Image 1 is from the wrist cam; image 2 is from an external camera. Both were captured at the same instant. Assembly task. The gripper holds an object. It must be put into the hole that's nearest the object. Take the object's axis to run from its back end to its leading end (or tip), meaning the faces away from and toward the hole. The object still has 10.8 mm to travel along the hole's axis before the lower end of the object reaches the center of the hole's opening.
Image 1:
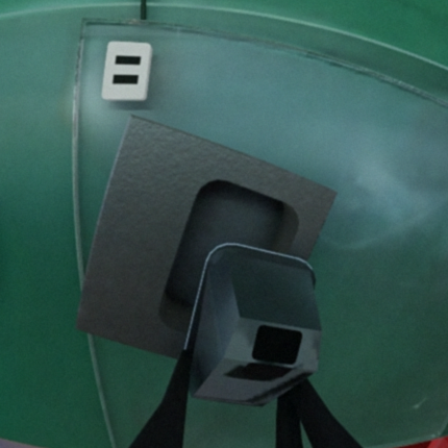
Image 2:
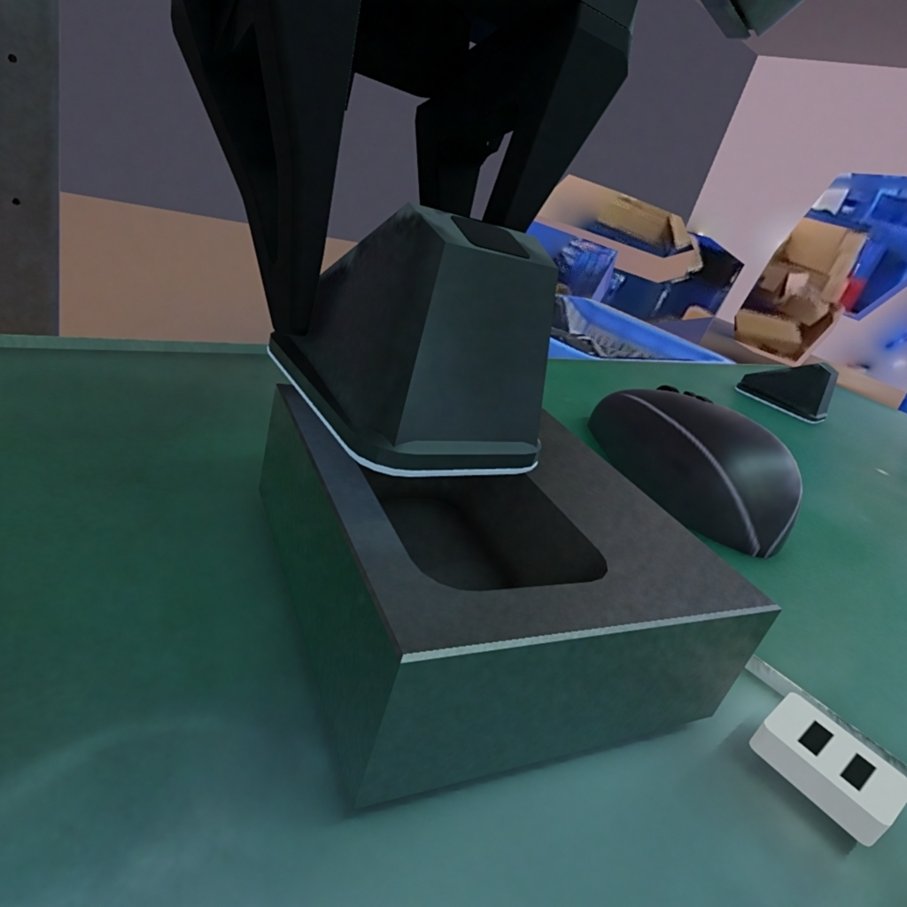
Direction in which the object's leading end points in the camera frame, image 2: [-0.26, 0.88, 0.39]
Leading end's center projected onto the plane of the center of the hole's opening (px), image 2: [381, 444]
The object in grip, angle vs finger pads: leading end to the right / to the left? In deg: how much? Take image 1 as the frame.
0 degrees
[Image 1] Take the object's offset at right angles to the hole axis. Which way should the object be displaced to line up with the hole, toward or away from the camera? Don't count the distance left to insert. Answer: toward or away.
toward
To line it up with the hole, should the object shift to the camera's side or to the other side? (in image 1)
the camera's side
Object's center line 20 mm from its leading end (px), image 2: [411, 322]
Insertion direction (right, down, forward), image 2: [-0.27, 0.87, 0.42]
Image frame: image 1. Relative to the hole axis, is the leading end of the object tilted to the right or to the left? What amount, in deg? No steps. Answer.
Right, 1 degree
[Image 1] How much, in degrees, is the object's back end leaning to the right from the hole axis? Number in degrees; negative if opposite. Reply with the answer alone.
-1
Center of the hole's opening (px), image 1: [226, 269]
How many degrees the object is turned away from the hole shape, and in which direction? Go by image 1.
6° counterclockwise
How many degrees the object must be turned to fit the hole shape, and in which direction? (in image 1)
6° clockwise
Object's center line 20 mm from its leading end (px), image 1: [249, 353]
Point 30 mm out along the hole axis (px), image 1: [233, 301]
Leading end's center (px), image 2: [391, 404]
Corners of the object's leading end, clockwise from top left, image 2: [257, 345], [406, 360], [552, 476], [364, 482]
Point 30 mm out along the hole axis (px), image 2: [498, 364]
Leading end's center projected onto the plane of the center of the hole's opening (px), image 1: [240, 313]
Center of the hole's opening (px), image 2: [459, 484]
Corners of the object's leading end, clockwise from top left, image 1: [211, 237], [319, 262], [267, 391], [177, 378]
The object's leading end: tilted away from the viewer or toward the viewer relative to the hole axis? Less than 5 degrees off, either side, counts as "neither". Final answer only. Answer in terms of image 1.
neither
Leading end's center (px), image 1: [243, 325]
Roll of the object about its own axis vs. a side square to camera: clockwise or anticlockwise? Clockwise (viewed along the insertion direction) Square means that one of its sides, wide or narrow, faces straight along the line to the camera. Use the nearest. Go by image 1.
Clockwise
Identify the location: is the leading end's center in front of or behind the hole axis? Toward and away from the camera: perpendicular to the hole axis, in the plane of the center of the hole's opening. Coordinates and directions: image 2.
Behind
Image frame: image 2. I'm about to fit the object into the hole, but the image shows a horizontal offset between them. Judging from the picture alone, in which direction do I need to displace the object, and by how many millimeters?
Right, 20.5 mm.
